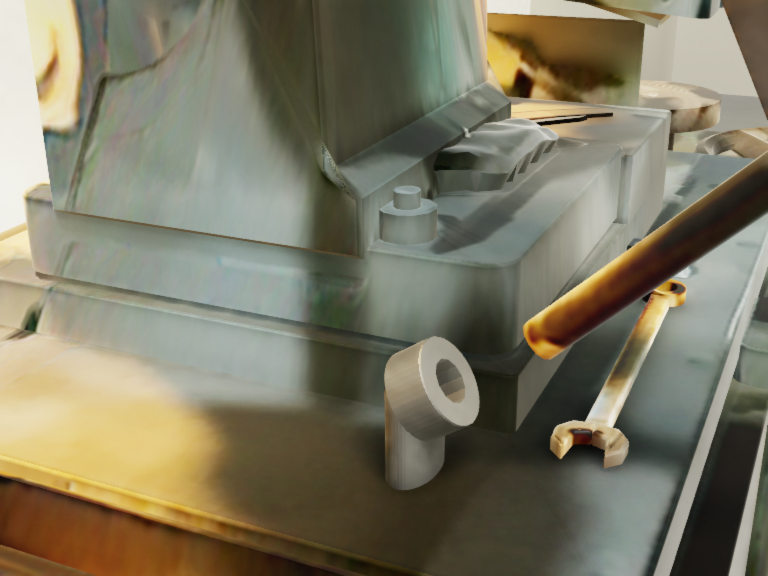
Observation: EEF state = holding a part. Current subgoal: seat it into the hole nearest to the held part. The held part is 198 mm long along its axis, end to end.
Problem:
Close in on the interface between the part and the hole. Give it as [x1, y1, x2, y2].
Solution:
[350, 170, 700, 520]
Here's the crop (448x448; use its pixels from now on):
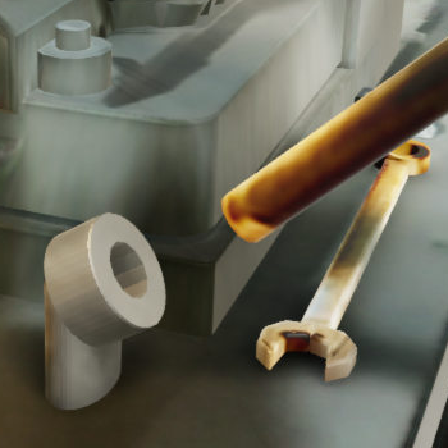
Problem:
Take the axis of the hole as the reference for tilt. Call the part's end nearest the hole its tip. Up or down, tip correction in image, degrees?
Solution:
Up 9.6°
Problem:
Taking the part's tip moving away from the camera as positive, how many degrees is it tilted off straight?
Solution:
2.2°
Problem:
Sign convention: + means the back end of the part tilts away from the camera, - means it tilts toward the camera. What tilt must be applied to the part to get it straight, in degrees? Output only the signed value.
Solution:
+2.2
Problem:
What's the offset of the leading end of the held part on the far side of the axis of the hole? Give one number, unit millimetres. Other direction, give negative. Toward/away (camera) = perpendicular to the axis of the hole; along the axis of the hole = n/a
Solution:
0
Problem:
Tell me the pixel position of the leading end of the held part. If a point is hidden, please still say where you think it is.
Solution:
(241, 218)
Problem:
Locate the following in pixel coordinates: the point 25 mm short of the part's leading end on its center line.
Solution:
(324, 160)
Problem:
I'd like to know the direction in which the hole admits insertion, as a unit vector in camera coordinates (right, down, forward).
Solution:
[-0.75, 0.39, 0.53]
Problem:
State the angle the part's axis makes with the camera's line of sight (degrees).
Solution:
62.4
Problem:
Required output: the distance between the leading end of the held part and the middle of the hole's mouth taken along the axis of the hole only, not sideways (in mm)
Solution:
33
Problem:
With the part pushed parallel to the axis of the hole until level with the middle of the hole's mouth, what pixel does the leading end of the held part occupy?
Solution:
(127, 268)
